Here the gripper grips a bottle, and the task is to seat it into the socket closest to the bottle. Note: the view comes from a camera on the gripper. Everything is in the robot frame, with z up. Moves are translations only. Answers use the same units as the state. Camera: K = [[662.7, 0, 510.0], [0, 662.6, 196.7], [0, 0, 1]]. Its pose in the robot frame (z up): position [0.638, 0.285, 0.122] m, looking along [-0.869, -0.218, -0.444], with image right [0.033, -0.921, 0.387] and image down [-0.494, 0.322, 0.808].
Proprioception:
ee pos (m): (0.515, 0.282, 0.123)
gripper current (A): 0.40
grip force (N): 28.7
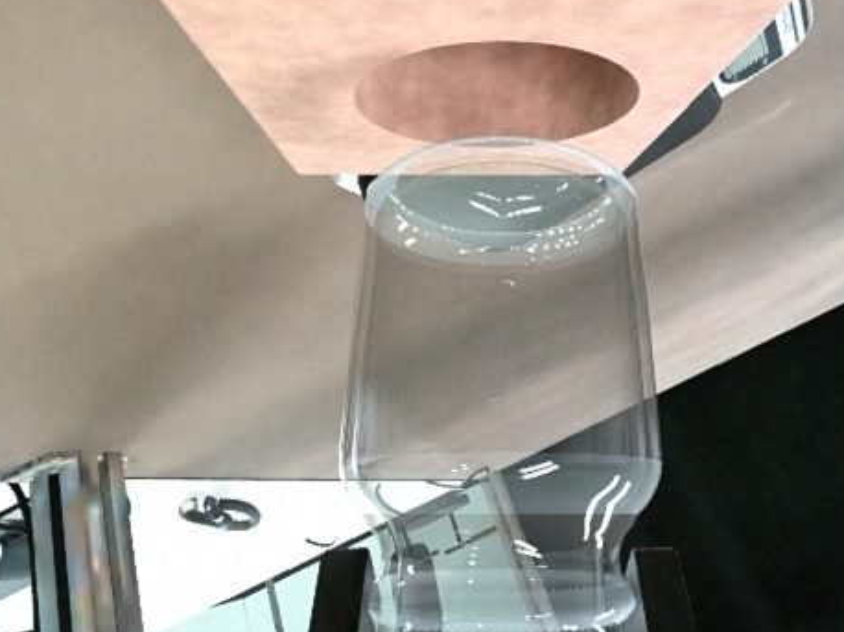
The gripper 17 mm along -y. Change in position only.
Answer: (0.000, -0.017, 0.000)
